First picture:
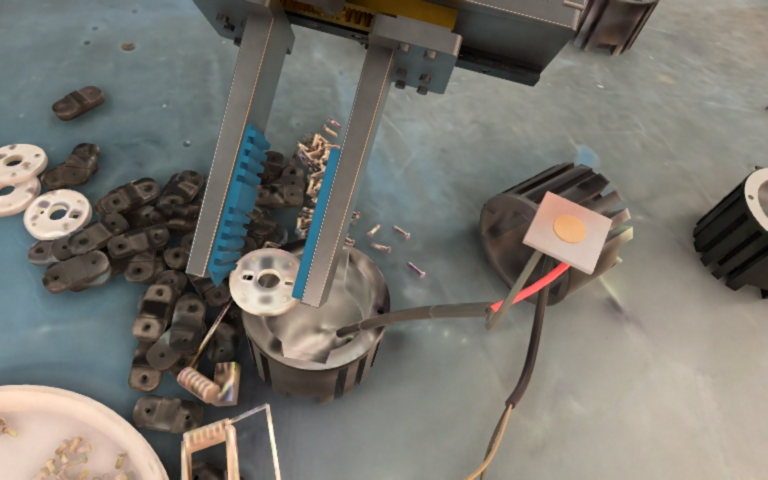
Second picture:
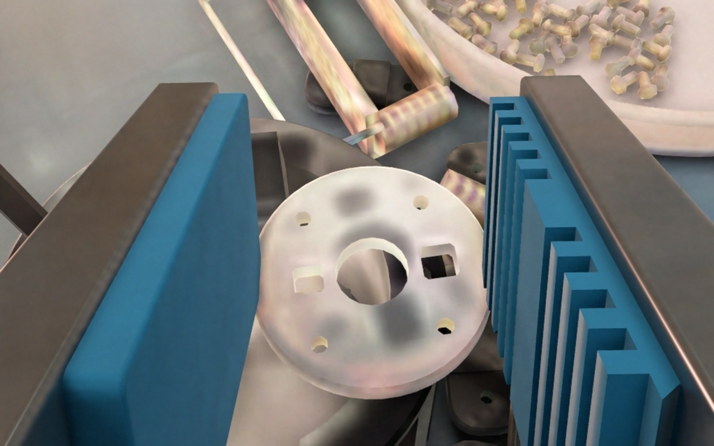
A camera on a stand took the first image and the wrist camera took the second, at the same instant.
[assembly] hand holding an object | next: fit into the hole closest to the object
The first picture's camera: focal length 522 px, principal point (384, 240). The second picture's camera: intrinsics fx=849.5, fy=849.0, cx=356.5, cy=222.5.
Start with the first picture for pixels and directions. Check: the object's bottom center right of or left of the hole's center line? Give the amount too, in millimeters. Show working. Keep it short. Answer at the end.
Bottom at (269, 282), hole at (317, 299)
Gap along the axis ≈ 2.8 mm
Pushed straight in, it lands at (269, 286)
Its miss has a component of 47.1 px left
Scale that way ≈ 2.96 px/mm
Offset = 47.1 / 2.96 = 15.9 mm
Answer: left, 15.9 mm

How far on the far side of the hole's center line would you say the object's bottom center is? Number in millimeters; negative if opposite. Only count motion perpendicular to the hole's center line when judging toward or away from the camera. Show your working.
The first picture: bottom at (269, 282), hole at (317, 299)
The second picture: bottom at (372, 281), hole at (218, 293)
Let g be the gap along the axis, d the offset away from the first picture's camera, and s the offset to the right in the first picture
s ≈ -15.9 mm
In the first picture it looks 5.0 mm out along the axis: 0.44 g + 0.89 d + 0.09 s = 5.0
In the second picture it looks -4.1 mm out along the axis: 0.48 g - 0.88 d + 0.02 s = -4.1
Solving: g = 2.8 mm, d = 5.8 mm
Answer: +5.8

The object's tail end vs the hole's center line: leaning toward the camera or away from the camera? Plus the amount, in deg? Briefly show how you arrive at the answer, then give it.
If it were straight, the object would be seen about 28° from end-on
It's seen about 33° from end-on
Its tail end leans 33 - 28 = 5° away from the camera, so its bottom points toward the camera
Answer: away, 5°

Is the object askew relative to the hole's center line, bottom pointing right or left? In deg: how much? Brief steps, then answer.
Bottom at (269, 282)
10 mm back along its center line: (268, 266)
If it were straight, that would be at (267, 268)
The difference has a component of 1.3 px right
At about 3.17 px/mm, that's 1.3 / 3.17 = 0.4 mm
Its tail end leans asin(0.4 / 10) = 2° that way, so its bottom points left
Answer: left, 2°
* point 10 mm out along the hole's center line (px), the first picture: (317, 285)
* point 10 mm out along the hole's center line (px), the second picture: (202, 248)
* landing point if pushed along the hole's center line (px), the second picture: (372, 292)
